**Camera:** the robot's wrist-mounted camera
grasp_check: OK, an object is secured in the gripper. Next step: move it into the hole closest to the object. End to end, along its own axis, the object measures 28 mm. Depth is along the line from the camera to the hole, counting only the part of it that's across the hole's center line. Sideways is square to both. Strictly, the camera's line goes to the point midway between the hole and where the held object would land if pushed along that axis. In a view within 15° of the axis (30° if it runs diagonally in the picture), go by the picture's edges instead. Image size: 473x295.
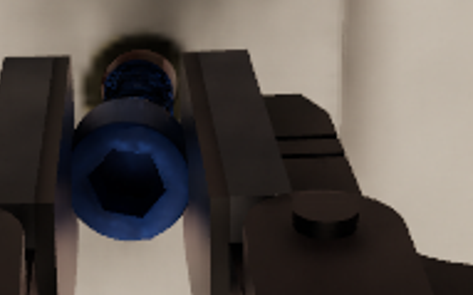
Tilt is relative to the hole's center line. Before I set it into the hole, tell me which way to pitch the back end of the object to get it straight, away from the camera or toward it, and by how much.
Away from the camera by 6°
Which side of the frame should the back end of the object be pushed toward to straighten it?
Right
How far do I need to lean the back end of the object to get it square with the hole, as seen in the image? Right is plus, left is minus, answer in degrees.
9°
